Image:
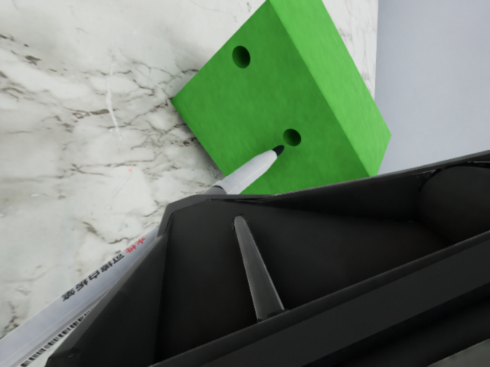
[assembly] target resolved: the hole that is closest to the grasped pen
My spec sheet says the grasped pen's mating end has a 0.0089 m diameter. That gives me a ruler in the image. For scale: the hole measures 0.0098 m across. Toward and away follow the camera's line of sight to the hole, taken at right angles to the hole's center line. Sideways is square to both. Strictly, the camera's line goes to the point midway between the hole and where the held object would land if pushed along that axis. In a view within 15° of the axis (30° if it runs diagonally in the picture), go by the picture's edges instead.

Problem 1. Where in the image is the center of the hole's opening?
(291, 137)

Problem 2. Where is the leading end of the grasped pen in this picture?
(283, 146)

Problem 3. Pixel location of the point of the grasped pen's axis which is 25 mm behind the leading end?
(250, 171)

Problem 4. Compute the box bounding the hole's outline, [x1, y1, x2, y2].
[283, 128, 301, 146]

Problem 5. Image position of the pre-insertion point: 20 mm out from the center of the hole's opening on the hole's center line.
(274, 158)

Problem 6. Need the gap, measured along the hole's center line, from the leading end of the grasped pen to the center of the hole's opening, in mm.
4.3

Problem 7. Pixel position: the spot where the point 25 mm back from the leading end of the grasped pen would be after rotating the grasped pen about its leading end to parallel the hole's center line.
(259, 173)

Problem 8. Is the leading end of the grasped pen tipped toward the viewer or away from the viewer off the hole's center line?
toward

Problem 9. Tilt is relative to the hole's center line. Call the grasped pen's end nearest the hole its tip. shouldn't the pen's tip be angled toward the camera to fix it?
no

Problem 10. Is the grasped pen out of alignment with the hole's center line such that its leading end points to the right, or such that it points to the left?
right

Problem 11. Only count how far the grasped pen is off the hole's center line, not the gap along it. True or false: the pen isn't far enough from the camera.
False

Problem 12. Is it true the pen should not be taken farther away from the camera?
Yes

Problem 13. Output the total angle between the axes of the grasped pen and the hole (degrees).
12.5
